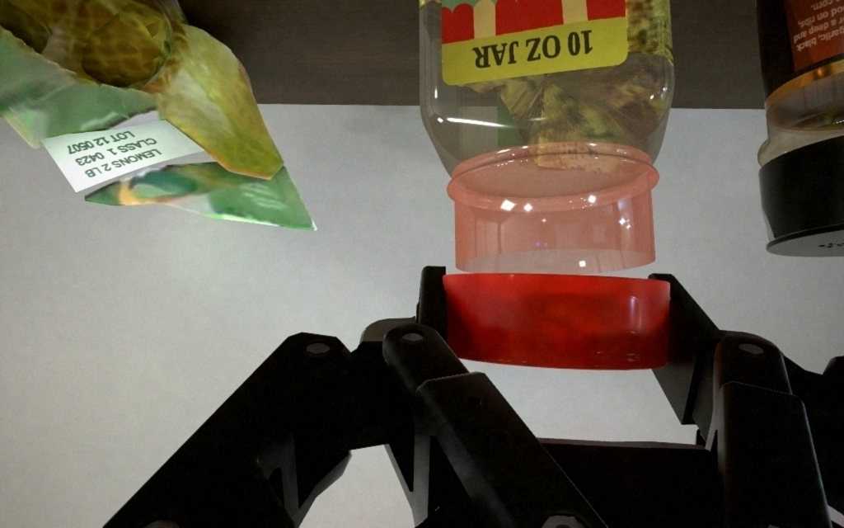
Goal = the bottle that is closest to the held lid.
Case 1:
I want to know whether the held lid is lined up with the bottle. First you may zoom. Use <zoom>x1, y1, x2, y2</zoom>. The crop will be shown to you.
<zoom>390, 100, 770, 480</zoom>
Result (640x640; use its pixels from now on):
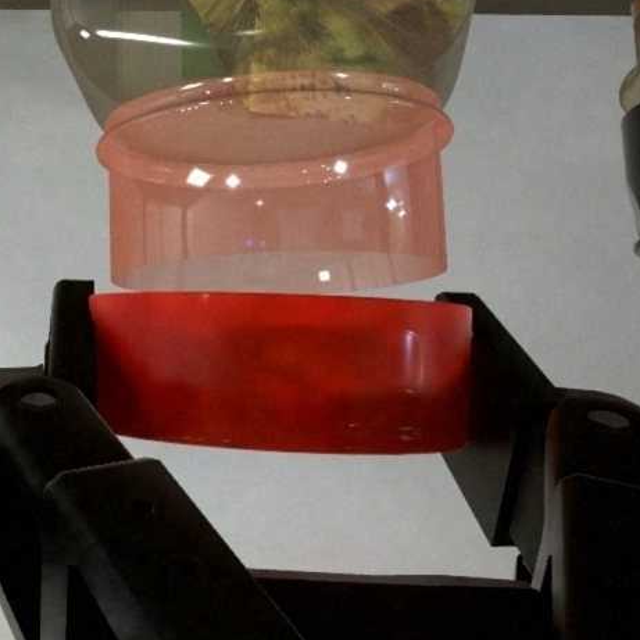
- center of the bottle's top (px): (268, 154)
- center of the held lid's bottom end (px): (273, 302)
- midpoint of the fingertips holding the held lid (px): (254, 335)
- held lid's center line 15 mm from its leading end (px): (270, 402)
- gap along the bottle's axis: 22 mm
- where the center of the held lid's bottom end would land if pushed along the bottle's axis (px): (267, 159)
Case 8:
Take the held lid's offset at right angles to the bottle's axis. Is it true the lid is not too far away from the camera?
No
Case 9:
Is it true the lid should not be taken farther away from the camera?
Yes
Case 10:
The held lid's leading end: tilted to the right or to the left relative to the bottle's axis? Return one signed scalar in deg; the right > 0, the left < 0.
4
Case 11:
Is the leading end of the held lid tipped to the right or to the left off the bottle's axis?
right
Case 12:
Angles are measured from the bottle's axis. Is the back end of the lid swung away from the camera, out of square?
Yes
